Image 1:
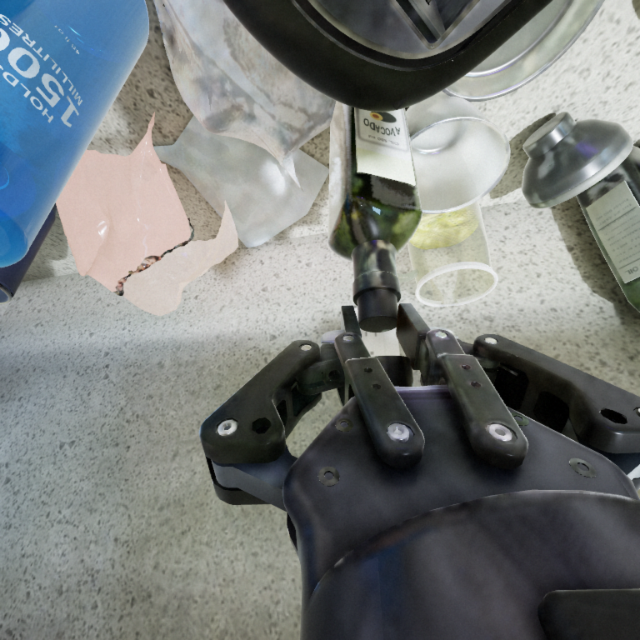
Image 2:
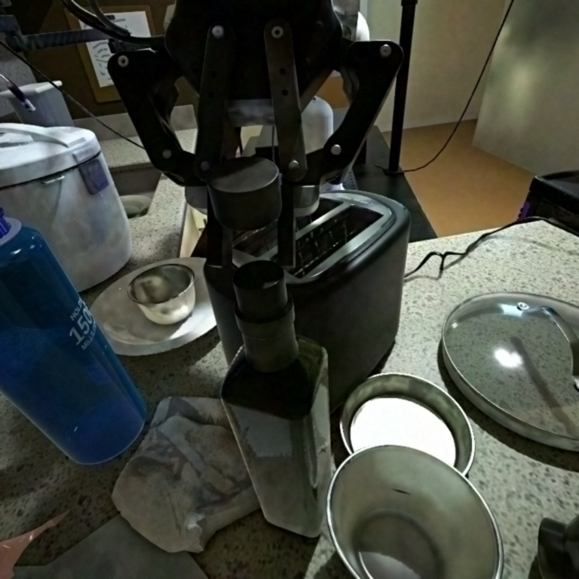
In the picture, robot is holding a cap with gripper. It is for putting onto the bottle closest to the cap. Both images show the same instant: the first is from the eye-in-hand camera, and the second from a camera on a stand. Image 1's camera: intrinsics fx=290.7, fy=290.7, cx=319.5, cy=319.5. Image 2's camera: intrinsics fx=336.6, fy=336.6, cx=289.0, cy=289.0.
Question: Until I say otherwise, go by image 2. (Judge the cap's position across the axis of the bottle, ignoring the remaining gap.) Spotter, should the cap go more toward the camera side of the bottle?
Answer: Yes
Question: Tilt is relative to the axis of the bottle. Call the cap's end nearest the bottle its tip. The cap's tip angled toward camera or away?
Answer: away
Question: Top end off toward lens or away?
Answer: toward
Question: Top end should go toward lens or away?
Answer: away
